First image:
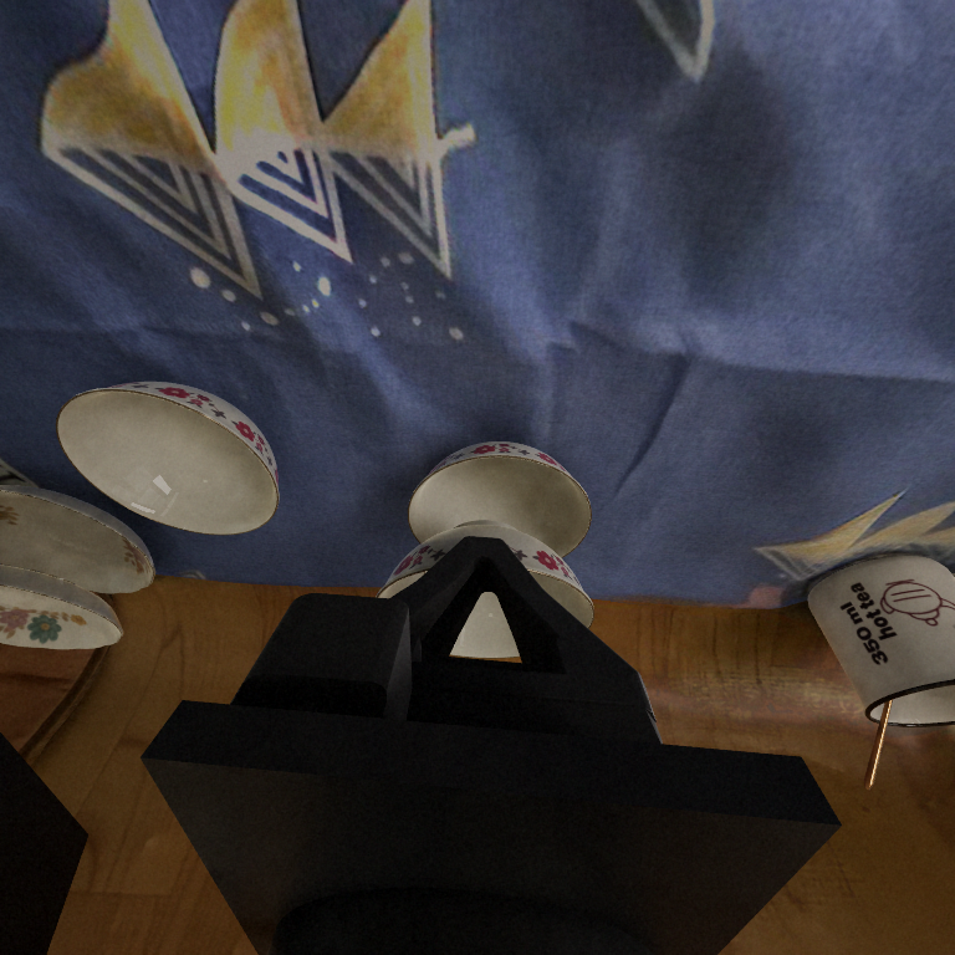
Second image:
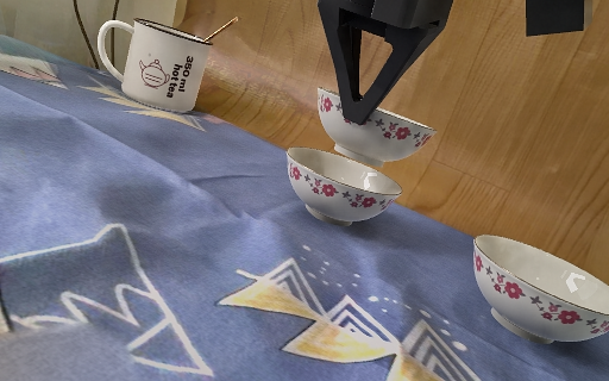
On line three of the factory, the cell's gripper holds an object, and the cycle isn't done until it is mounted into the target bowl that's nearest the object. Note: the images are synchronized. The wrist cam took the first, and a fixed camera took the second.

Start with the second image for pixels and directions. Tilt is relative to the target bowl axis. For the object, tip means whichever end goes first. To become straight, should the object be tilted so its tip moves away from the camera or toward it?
It should be tilted so its tip moves away from the camera.
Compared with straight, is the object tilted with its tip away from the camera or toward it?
It's tilted with its tip toward the camera.
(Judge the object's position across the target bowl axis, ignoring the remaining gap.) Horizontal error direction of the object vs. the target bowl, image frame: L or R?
R
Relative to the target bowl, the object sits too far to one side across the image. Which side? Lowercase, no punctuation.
right
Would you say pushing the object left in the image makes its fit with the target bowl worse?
No
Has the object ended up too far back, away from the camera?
No
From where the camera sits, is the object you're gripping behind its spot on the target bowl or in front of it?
In front
